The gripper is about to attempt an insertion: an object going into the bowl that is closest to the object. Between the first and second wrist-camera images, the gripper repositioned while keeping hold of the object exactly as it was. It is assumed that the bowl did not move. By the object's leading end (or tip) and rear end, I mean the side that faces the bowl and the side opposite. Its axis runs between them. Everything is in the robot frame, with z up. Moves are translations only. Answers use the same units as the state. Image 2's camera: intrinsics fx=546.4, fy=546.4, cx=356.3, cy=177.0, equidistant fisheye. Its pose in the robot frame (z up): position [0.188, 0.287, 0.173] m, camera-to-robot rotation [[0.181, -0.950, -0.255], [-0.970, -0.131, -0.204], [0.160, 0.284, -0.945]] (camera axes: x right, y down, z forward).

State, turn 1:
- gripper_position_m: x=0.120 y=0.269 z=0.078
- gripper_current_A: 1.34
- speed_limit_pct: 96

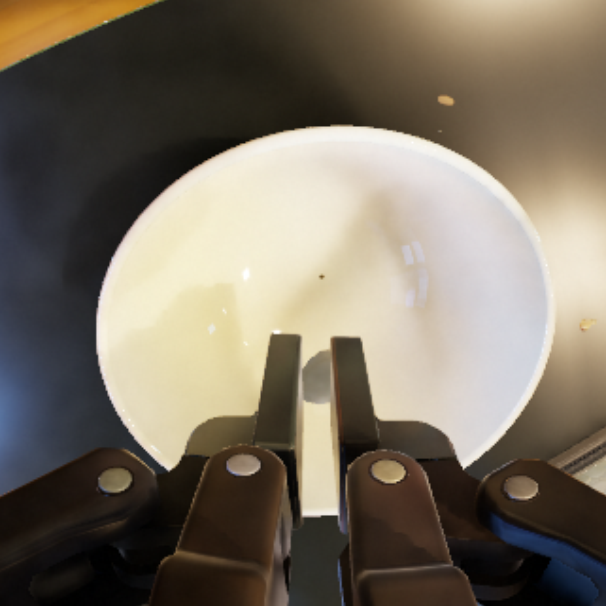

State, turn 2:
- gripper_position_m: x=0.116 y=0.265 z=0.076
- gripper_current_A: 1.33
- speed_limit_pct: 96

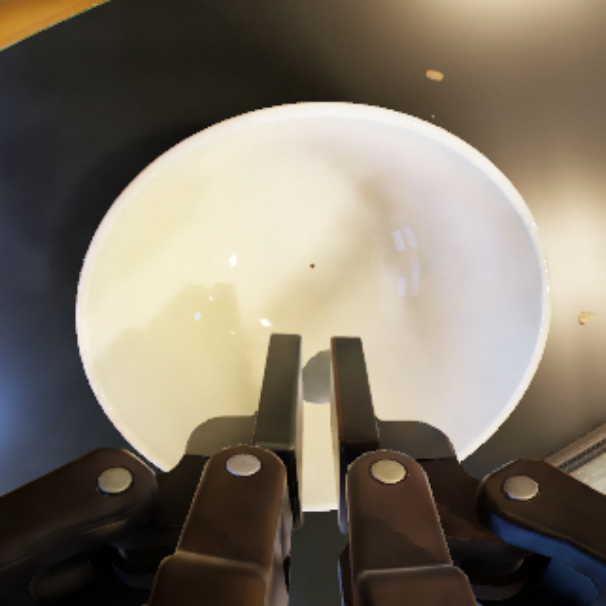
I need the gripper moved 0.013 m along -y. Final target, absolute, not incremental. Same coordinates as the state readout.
x=0.116 y=0.252 z=0.076
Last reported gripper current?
1.33 A
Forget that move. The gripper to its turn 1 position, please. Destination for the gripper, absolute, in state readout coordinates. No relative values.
x=0.120 y=0.269 z=0.078
